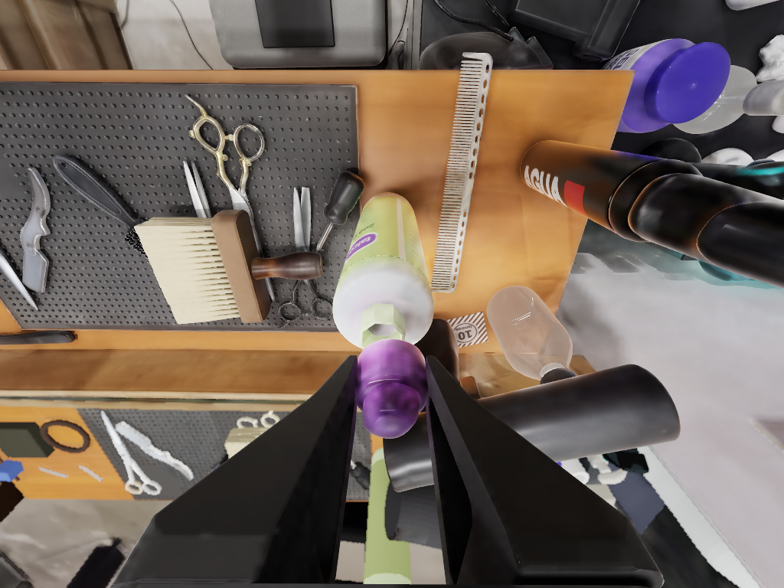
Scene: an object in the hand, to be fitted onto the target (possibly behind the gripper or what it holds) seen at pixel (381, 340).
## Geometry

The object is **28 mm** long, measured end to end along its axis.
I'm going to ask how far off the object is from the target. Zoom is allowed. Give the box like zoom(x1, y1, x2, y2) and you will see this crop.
zoom(290, 260, 470, 440)
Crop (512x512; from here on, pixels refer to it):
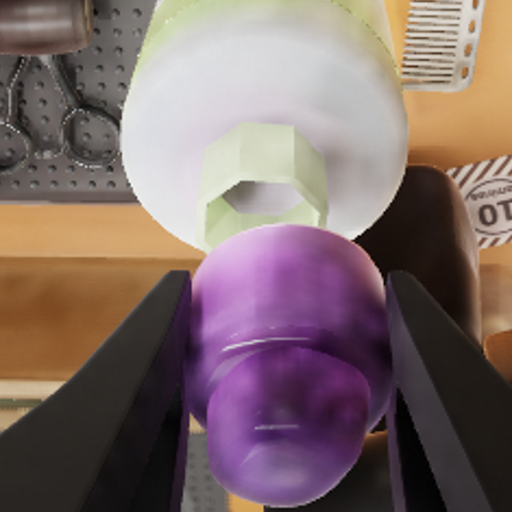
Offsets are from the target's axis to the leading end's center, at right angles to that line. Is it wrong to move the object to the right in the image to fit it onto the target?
Yes
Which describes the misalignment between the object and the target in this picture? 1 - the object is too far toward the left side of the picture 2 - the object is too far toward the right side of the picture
2
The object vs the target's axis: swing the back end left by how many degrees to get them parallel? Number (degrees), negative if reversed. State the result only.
1
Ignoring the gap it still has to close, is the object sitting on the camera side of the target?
Yes
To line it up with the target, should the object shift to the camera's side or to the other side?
the other side
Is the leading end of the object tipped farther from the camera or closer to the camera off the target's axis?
Closer
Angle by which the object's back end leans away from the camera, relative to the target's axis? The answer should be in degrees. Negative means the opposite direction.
3
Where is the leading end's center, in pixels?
(287, 292)
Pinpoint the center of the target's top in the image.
(260, 227)
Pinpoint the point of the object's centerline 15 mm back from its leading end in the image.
(288, 378)
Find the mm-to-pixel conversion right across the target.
6.2
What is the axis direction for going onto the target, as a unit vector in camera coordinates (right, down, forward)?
[0.00, -0.50, 0.86]
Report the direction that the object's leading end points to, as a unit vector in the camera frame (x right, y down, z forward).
[-0.01, -0.55, 0.83]
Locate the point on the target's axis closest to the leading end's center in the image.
(256, 301)
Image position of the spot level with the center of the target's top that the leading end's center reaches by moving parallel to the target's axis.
(288, 218)
